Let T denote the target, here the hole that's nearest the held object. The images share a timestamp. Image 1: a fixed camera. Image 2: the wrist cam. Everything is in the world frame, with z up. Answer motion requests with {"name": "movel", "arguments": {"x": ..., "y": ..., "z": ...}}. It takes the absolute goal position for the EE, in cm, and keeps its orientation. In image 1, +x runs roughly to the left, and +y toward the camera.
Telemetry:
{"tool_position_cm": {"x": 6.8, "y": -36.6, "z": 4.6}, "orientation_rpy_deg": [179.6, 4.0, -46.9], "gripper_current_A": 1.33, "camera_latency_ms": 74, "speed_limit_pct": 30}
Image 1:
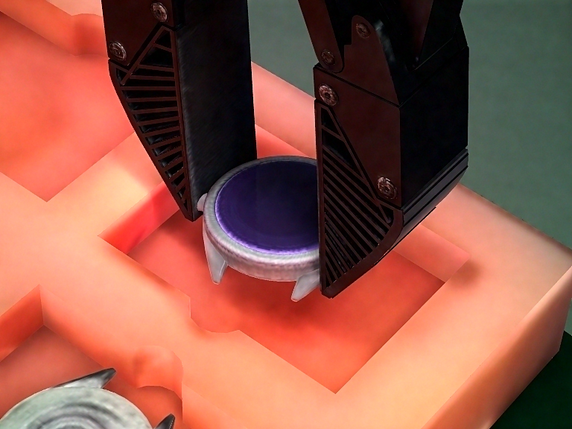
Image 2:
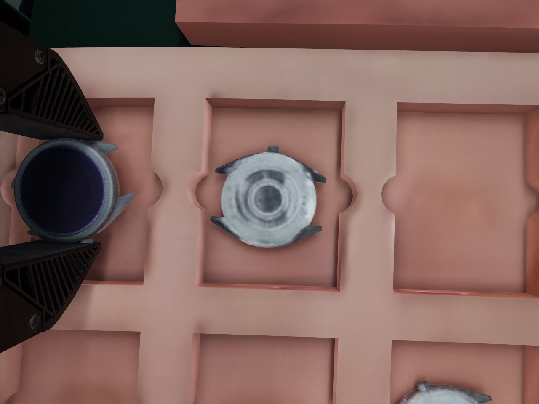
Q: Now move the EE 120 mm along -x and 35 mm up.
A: {"name": "movel", "arguments": {"x": -5.2, "y": -36.6, "z": 8.1}}
